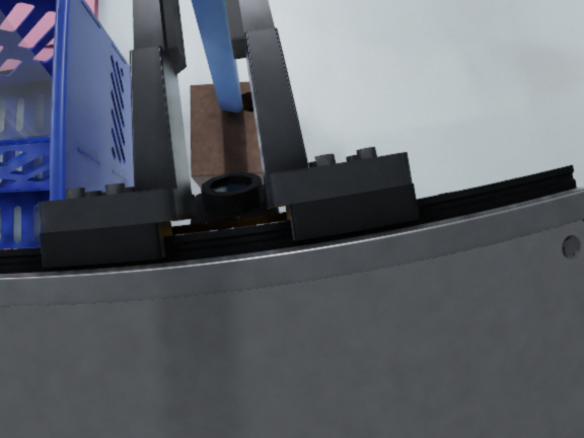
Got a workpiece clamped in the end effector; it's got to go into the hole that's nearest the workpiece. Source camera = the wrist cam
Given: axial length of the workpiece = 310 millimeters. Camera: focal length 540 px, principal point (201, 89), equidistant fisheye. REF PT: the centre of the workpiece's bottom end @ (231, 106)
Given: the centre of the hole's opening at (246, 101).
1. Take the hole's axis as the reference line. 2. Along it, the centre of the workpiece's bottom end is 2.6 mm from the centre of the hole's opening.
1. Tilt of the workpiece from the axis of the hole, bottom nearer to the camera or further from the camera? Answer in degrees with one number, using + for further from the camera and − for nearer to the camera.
0
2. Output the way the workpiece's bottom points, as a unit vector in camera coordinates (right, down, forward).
[0.12, 0.35, 0.93]
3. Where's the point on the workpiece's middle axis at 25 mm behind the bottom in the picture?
(228, 90)
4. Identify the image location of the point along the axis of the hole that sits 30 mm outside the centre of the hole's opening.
(243, 83)
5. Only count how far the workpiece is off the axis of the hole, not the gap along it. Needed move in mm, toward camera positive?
-1.5 mm
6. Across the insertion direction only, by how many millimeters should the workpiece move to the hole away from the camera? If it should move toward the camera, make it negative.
+1.5 mm
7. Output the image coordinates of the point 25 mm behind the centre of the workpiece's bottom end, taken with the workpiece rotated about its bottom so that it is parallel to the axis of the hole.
(227, 91)
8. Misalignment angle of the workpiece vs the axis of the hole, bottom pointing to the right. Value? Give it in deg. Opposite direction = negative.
-1
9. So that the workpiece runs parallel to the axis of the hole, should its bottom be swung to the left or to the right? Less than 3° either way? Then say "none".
none
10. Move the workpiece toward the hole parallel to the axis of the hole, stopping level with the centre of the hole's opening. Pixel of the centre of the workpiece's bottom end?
(231, 107)
